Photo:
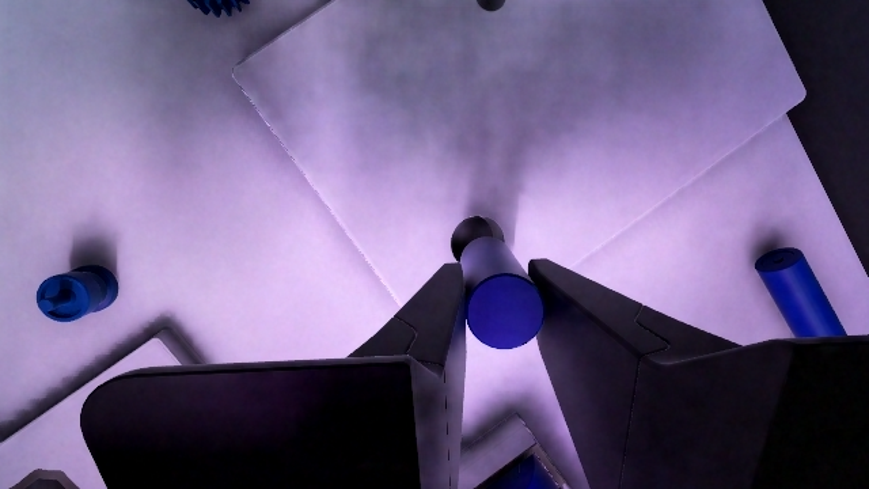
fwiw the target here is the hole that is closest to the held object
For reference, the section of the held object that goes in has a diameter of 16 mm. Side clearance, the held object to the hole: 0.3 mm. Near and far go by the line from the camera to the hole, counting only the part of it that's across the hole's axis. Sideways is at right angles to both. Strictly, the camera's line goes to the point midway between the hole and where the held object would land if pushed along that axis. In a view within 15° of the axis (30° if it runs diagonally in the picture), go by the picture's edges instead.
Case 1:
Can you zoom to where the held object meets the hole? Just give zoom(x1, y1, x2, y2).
zoom(410, 170, 590, 350)
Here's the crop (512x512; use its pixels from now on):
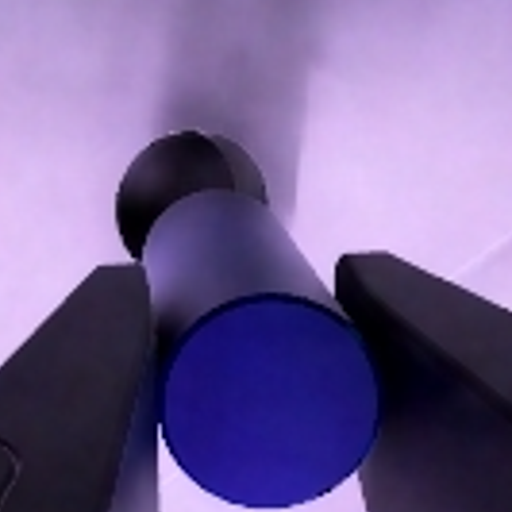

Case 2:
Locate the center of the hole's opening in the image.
(192, 208)

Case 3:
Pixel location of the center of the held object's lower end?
(216, 262)

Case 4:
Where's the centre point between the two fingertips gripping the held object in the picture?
(224, 319)

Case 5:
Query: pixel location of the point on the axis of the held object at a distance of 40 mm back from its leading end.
(256, 365)

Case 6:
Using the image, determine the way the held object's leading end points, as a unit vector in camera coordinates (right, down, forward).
[0.03, -0.16, 0.99]

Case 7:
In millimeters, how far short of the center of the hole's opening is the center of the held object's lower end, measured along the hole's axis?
Hard to tell when looking along the axis: about 1 to 17 mm. A side view would settle it.

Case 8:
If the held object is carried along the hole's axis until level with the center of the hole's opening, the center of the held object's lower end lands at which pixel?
(208, 257)

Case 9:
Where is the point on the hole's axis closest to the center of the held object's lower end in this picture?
(200, 212)

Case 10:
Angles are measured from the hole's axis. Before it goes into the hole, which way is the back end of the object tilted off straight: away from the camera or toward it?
The back end is tilted 7° toward the camera.

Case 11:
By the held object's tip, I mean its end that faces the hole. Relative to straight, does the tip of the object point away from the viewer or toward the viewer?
away

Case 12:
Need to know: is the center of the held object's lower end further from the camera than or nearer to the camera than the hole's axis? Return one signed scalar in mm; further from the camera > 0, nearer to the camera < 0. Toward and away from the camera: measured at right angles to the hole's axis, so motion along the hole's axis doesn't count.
+4.3

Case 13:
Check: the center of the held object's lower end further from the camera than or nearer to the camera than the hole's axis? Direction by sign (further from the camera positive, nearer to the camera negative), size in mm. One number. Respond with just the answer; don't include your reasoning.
+4.3

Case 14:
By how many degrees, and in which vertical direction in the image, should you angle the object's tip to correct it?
7° down

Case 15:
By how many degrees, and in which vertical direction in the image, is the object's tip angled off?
7° up

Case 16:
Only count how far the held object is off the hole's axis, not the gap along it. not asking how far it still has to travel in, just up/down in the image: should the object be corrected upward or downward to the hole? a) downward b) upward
b

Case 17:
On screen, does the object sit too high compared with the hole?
No
